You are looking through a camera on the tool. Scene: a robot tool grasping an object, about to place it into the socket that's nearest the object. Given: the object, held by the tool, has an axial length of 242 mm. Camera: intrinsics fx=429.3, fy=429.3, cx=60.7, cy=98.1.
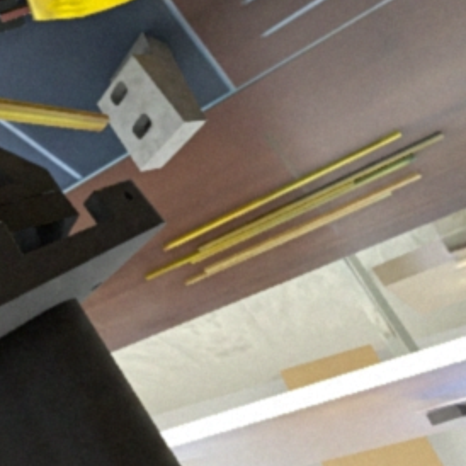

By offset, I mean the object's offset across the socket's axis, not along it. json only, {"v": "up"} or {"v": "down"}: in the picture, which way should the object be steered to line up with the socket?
{"v": "down"}
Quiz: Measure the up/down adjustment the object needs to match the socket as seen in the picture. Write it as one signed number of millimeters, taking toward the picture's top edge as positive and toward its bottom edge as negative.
-3.6 mm
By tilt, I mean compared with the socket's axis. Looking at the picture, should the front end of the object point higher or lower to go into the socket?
higher
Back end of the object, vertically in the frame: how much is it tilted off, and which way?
9°, up
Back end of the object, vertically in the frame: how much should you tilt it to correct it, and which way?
9°, down
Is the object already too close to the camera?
Yes
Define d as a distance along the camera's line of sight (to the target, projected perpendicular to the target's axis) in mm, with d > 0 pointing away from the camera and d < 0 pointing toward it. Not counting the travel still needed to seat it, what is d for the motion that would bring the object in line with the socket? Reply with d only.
3.4
